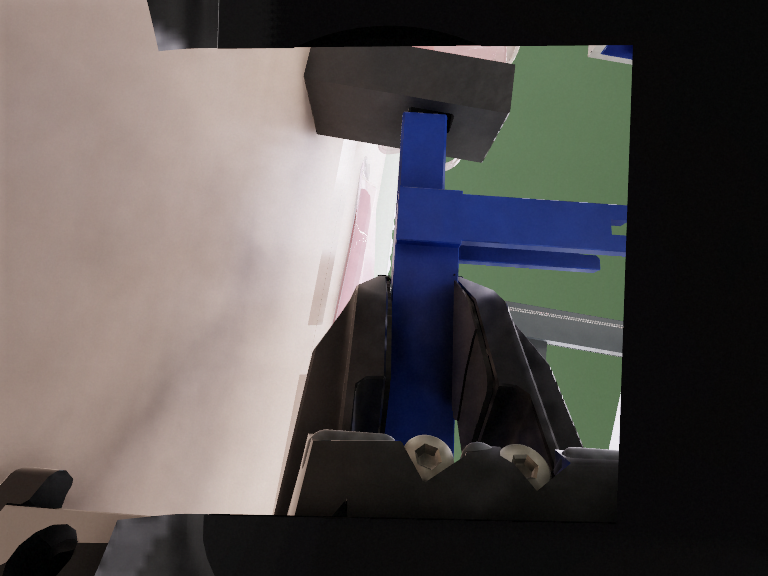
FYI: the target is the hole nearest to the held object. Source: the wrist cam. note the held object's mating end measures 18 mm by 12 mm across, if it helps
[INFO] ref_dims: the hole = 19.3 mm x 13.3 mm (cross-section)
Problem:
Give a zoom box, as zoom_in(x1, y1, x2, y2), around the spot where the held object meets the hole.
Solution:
zoom_in(330, 50, 530, 250)
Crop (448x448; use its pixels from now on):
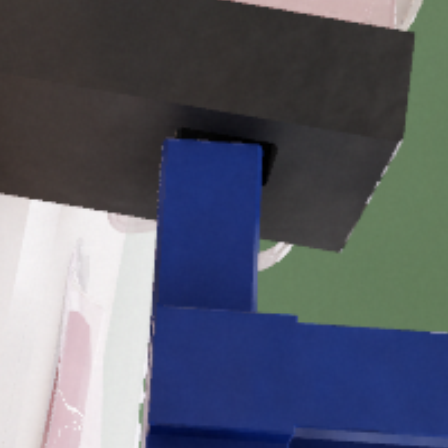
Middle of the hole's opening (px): x=222, y=158
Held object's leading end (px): x=209, y=159
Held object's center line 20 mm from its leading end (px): x=204, y=255
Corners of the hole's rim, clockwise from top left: x=176, y=126, x=279, y=144, x=265, y=188, x=169, y=171
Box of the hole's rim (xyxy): [169, 126, 279, 188]
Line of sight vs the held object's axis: 53 degrees
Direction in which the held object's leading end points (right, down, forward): [0.07, -0.97, 0.23]
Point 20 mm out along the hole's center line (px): x=207, y=252
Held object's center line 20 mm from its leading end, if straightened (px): x=193, y=255
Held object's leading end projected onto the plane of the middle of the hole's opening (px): x=212, y=143
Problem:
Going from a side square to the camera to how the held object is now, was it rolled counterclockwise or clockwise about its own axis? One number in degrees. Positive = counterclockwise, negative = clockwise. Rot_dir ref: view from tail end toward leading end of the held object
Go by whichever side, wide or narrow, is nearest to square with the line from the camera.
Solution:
-4
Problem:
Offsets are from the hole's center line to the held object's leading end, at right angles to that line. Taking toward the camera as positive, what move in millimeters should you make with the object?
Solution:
-3.9 mm
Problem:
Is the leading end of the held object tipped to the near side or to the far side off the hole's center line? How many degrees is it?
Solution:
1 degree to the far side
